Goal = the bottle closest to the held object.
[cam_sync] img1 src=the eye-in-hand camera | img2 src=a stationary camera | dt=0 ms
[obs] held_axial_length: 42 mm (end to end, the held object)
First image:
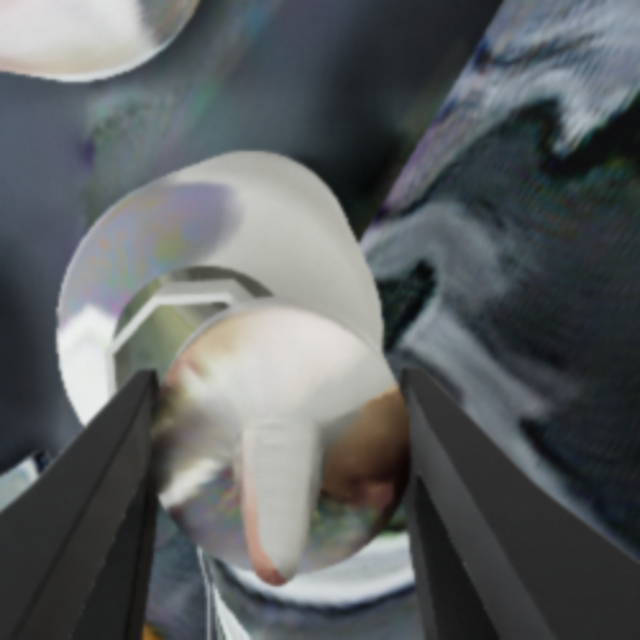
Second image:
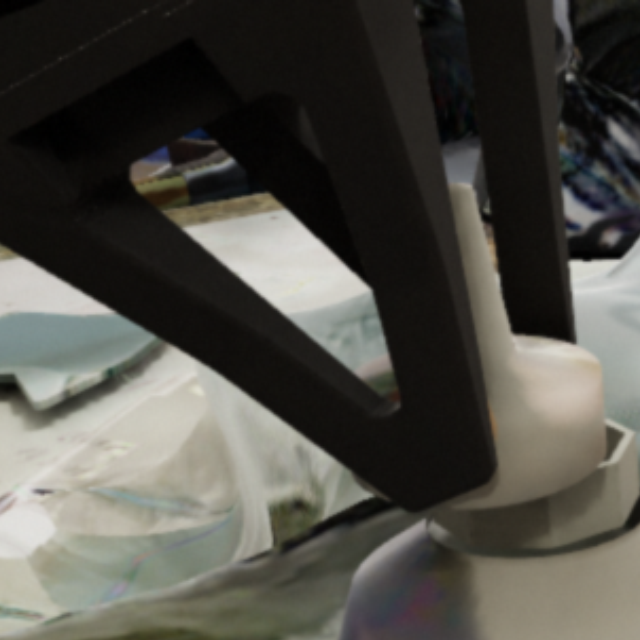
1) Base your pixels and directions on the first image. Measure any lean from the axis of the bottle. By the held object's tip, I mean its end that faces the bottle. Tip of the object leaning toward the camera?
No
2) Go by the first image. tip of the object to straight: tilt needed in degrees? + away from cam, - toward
-2°
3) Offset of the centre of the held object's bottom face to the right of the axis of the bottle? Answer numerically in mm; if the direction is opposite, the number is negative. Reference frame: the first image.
14
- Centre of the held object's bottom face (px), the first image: (279, 412)
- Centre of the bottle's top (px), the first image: (197, 384)
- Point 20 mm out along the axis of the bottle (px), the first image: (176, 439)
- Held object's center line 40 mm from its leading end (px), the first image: (275, 559)
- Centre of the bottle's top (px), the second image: (531, 445)
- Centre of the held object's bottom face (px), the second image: (479, 460)
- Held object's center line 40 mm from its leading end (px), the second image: (456, 193)
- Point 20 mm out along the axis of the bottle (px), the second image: (518, 319)
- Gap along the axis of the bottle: 3 mm
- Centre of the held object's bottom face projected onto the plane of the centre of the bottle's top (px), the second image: (481, 479)
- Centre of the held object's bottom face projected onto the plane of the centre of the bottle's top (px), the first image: (280, 405)
